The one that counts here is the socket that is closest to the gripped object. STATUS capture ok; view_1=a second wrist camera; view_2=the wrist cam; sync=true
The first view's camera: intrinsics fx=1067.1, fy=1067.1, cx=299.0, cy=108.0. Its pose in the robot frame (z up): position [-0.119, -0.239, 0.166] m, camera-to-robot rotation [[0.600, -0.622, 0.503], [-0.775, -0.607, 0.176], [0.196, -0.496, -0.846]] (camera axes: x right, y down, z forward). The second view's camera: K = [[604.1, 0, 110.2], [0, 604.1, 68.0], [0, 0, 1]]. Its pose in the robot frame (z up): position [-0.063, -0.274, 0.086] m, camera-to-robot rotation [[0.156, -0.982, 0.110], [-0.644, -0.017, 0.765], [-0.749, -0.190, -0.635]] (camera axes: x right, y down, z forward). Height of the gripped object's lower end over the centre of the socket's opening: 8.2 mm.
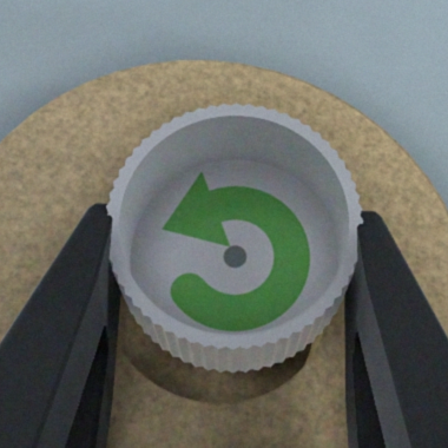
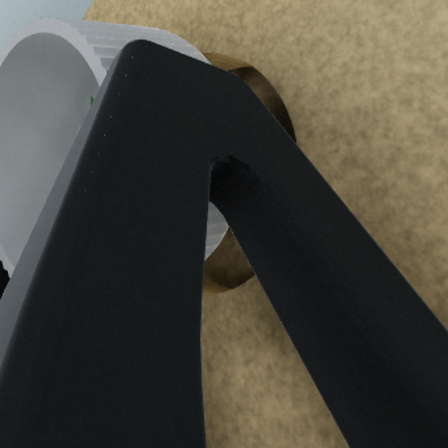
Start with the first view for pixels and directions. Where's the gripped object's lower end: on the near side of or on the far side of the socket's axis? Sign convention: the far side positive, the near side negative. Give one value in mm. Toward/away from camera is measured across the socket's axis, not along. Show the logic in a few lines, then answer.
The first view: leading end at (234,260), socket at (218,289)
The second view: leading end at (153,150), socket at (193,168)
Let g be the gap along the axis, d the offset away from the first view's camera, and s the offset to the right in the first view
s ≈ 0.7 mm
In the first view it looks 4.4 mm out along the axis: 0.37 g + 0.93 d - 0.01 s = 4.4
In the second view it looks 5.2 mm out along the axis: 0.66 g + 0.23 d - 0.72 s = 5.2
Solving: g = 8.1 mm, d = 1.5 mm
Answer: 1.5
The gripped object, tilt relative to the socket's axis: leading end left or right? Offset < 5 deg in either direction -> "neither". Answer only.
right
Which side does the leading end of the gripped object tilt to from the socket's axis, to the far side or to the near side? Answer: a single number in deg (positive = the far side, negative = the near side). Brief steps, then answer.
Leading end at (234,260)
10 mm back along its center line: (234,237)
If it were straight, that would be at (246,231)
The difference has a component of 9.6 px to the near side
At about 7.13 px/mm, that's 9.6 / 7.13 = 1.3 mm
Its rear end leans asin(1.3 / 10) = 7° that way, so its leading end points to the far side
Answer: 7
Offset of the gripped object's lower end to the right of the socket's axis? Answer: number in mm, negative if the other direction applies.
0.7
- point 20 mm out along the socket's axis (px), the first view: (239,233)
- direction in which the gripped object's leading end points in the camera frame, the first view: [-0.05, 0.42, 0.91]
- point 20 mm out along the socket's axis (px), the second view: (78,153)
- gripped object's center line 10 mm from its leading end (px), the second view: (89,155)
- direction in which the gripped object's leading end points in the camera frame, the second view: [0.80, 0.03, 0.60]
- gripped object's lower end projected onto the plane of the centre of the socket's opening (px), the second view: (195,156)
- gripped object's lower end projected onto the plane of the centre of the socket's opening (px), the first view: (226,282)
